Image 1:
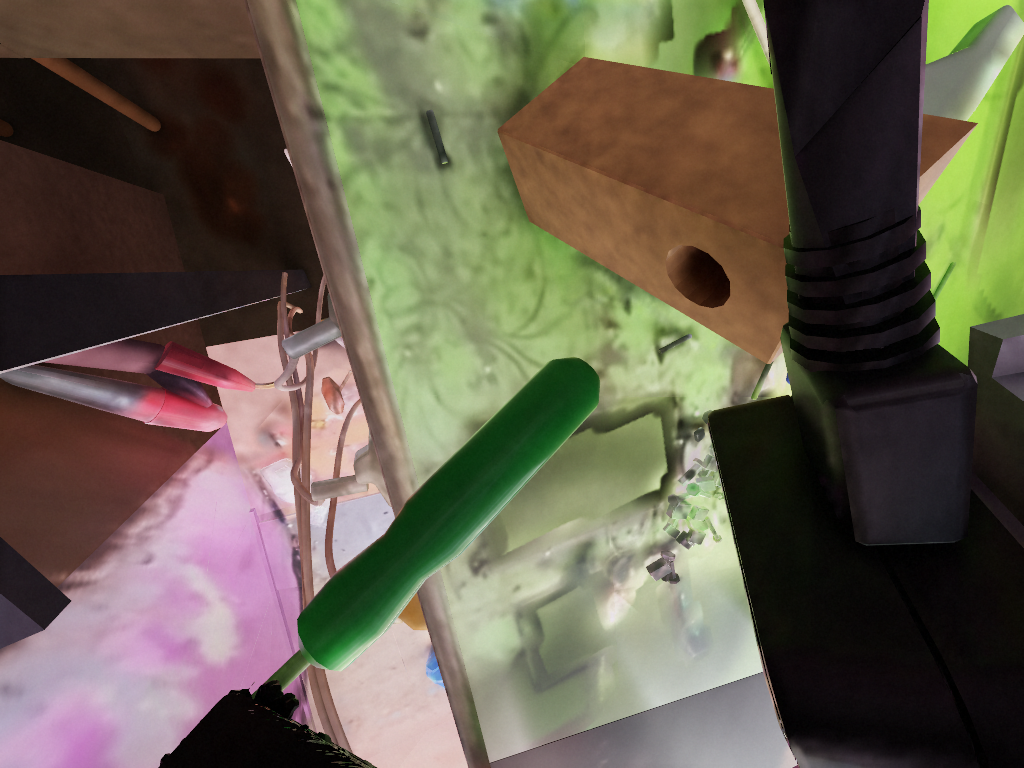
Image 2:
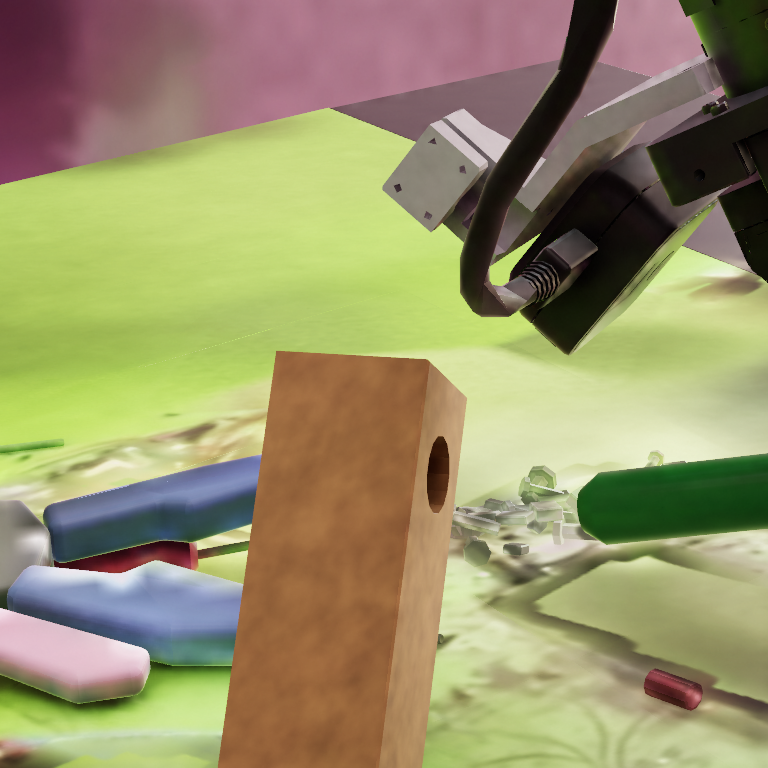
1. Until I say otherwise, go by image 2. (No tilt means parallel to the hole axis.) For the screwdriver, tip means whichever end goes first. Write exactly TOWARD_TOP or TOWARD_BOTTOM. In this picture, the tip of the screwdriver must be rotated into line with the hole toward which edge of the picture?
TOWARD_TOP

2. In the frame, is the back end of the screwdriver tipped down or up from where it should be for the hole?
up

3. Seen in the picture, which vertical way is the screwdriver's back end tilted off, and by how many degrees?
Up, 10°

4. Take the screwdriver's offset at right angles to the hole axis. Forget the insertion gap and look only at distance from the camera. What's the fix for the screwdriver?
Move it toward the camera.

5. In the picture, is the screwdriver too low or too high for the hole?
It's too low in the picture.

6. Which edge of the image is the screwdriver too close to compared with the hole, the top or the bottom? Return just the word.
bottom

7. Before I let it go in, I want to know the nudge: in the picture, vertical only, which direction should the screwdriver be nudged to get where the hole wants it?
Up

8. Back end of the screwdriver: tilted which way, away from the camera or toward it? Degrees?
Toward the camera, 9°
